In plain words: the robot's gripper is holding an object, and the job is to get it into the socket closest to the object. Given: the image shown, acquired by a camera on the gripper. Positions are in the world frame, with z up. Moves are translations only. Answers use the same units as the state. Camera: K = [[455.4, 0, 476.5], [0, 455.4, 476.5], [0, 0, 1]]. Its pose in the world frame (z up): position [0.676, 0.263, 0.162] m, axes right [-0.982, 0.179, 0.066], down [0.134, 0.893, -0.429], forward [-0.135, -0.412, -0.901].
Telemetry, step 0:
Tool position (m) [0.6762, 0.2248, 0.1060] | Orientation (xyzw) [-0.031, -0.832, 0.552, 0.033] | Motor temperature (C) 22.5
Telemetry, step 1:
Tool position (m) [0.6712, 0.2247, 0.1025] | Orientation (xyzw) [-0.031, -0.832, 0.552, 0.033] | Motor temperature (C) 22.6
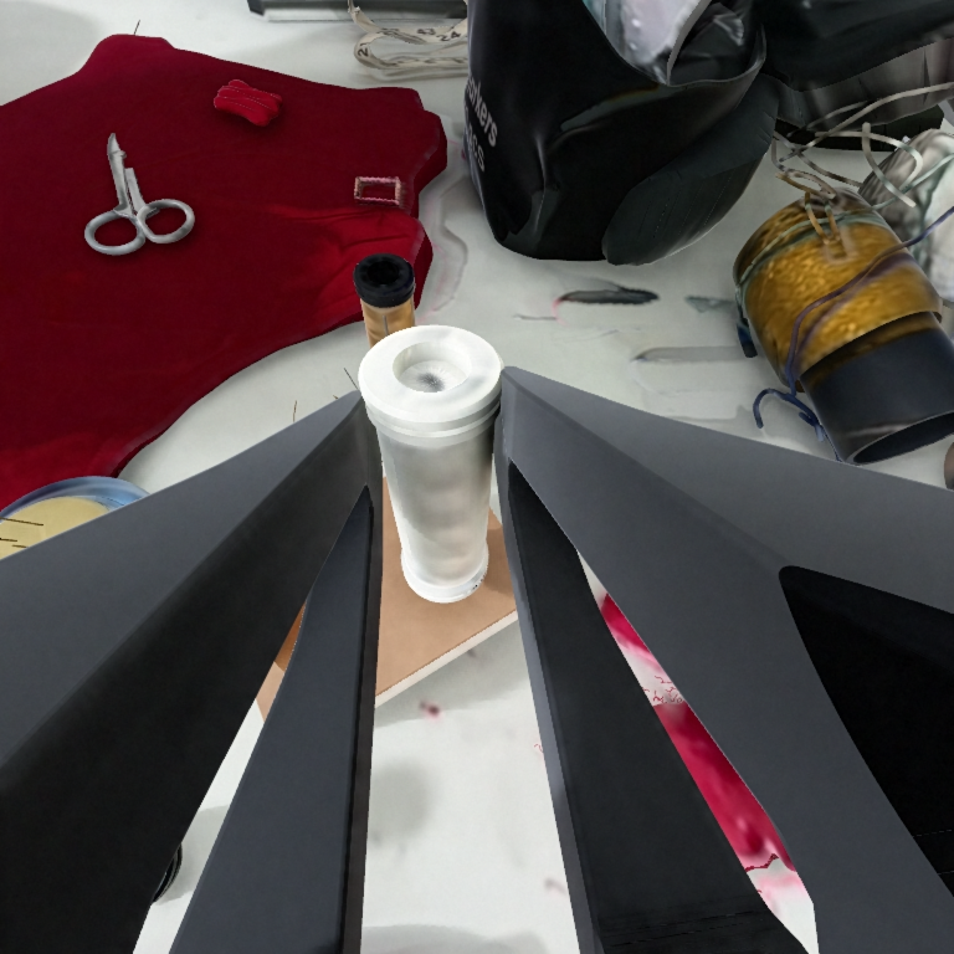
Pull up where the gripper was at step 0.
[0.6762, 0.2248, 0.1060]
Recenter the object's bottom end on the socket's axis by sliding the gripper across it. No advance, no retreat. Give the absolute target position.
[0.6706, 0.2196, 0.1025]
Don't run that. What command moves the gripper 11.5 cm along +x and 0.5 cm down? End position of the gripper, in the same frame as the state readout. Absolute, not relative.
[0.7862, 0.2247, 0.0975]
